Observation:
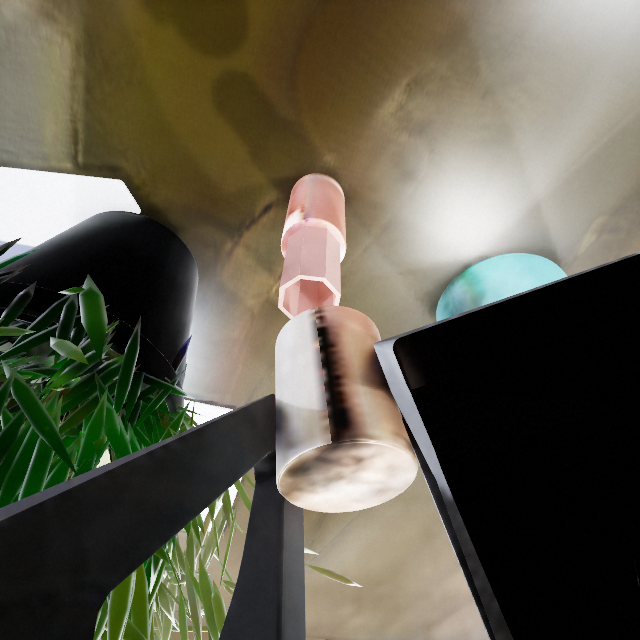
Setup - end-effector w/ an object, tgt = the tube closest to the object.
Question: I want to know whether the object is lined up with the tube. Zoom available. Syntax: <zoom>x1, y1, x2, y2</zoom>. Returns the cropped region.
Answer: <zoom>140, 200, 510, 570</zoom>
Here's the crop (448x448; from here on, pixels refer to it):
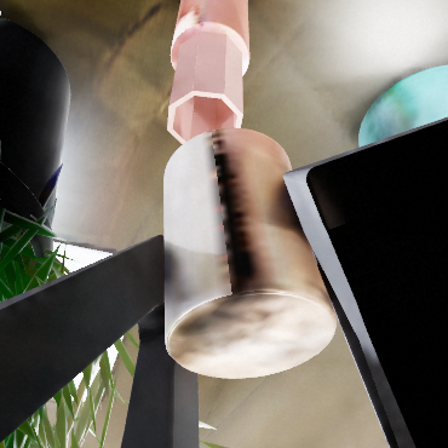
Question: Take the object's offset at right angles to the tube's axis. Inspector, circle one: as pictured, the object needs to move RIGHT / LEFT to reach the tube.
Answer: Left
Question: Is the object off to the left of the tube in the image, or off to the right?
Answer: It's off to the right.
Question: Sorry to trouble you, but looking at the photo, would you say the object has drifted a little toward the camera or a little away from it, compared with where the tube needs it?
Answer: toward
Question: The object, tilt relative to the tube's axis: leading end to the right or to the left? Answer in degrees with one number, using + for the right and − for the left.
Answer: -6.8
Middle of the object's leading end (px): [227, 175]
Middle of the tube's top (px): [204, 122]
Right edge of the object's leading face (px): [289, 173]
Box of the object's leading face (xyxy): [163, 125, 289, 217]
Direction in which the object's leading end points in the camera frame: [-0.09, -0.65, 0.76]
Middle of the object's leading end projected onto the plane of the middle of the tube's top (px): [229, 92]
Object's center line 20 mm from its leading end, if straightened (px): [225, 255]
